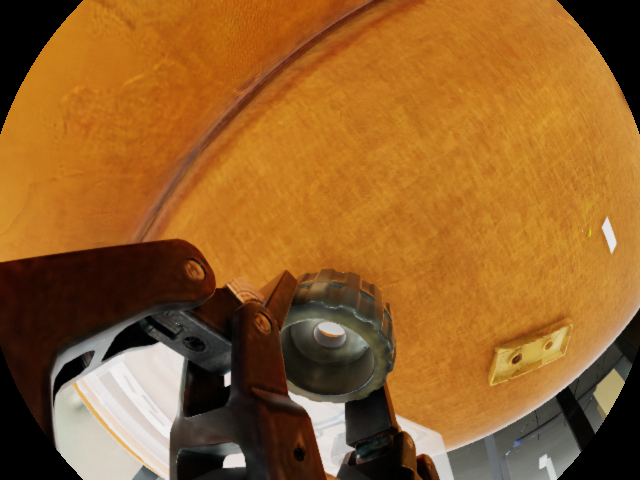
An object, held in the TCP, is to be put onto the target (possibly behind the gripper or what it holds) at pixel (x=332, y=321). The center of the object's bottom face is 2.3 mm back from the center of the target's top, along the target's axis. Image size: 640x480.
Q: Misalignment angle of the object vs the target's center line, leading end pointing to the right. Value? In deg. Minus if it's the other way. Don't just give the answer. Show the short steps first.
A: Leading end at (332, 324)
20 mm back along its center line: (325, 348)
If it were straight, that would be at (324, 350)
The difference has a component of 0.7 px to the right
At about 2.31 px/mm, that's 0.7 / 2.31 = 0.3 mm
Its tail end leans asin(0.3 / 20) = 1° that way, so its leading end points to the left
Final answer: -1
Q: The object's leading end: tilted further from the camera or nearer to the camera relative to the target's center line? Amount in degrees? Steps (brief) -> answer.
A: Leading end at (332, 324)
20 mm back along its center line: (325, 348)
If it were straight, that would be at (324, 350)
The difference has a component of 1.7 px nearer to the camera
At about 1.63 px/mm, that's 1.7 / 1.63 = 1.0 mm
Its tail end leans asin(1.0 / 20) = 3° that way, so its leading end points further from the camera
Final answer: Further, 3°
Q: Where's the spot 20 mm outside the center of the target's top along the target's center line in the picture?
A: (324, 346)
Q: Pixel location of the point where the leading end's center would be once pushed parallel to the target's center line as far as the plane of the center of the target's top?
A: (333, 321)
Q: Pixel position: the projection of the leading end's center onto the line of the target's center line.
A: (331, 323)
